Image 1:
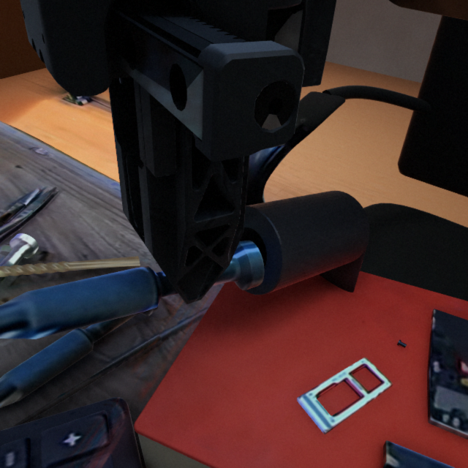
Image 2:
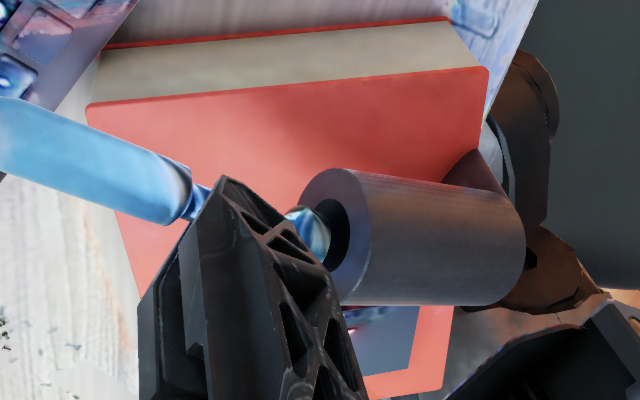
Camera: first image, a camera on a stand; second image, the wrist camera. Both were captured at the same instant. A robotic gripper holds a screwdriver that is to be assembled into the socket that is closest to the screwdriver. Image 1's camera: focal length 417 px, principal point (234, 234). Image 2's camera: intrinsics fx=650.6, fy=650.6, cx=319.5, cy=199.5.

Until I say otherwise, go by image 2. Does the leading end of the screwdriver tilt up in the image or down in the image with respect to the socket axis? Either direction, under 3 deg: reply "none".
Down

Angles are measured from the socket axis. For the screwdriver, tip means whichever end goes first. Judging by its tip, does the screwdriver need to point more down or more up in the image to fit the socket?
up

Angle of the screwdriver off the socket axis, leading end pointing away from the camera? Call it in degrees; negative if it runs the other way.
3

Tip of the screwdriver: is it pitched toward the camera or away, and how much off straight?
Away, 3°

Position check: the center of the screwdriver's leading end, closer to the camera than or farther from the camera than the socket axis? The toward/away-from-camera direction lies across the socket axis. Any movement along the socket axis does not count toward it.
Farther

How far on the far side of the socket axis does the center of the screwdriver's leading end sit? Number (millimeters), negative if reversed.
4.5

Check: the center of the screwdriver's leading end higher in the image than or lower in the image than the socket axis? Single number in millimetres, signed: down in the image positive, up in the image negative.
2.8

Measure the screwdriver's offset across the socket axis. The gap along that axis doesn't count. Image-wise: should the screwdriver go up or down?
Up
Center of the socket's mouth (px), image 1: (249, 251)
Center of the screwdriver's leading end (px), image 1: (252, 263)
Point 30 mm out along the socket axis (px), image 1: (183, 269)
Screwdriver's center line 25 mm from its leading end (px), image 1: (189, 277)
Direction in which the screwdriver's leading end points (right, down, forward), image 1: [0.89, -0.17, 0.43]
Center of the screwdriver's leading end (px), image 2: (307, 245)
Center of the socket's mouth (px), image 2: (327, 235)
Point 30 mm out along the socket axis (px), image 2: (218, 227)
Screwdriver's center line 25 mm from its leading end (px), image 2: (226, 213)
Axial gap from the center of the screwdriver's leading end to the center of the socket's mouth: 2.5 mm
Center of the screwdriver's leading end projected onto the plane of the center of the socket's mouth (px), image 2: (316, 245)
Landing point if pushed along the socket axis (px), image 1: (257, 261)

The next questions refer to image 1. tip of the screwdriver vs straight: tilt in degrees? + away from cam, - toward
-14°

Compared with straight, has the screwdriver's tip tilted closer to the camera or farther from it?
Closer to the camera.

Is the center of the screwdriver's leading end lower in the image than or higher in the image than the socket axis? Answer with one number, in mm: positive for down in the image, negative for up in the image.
4.5

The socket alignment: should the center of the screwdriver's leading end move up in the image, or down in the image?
Up
